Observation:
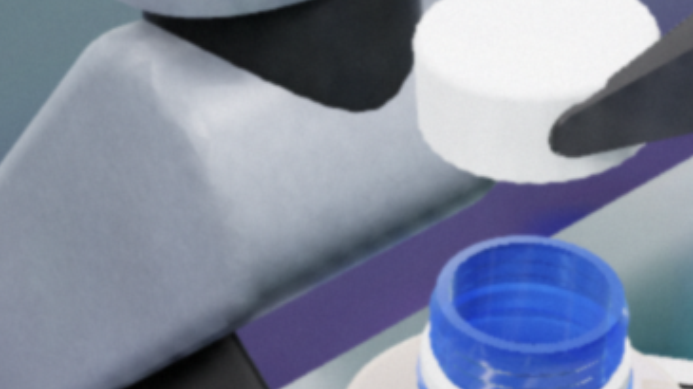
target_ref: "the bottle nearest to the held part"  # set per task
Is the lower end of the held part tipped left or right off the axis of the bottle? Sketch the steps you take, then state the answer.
Lower end at [536, 114]
10 mm back along its center line: [536, 58]
If it were straight, that would be at [540, 57]
The difference has a component of 4.6 px left
At about 6.64 px/mm, that's 4.6 / 6.64 = 0.7 mm
Its tail end leans asin(0.7 / 10) = 4° that way, so its lower end points right
Final answer: Right

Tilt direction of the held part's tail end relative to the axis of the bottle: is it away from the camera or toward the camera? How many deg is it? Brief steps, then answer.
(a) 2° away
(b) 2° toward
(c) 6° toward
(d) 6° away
If it were straight, the held part would be seen about 59° from end-on
It's seen about 57° from end-on
Its tail end leans 59 - 57 = 2° toward the camera, so its lower end points away from the camera
Final answer: b

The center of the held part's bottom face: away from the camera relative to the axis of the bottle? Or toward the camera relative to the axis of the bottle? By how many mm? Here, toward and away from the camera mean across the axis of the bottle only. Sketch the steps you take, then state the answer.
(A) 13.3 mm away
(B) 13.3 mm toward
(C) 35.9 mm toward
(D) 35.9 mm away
Lower end at [536, 114], bottle at [530, 290]
Gap along the axis ≈ 24.4 mm
Pushed straight on, it lands at [526, 240]
Its miss has a component of 49.4 px away from the camera
Scale that way ≈ 3.72 px/mm
Offset = 49.4 / 3.72 = 13.3 mm
Final answer: A
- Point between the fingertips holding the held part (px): [484, 88]
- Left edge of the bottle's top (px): [435, 283]
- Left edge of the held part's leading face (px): [418, 113]
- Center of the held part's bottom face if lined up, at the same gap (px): [540, 161]
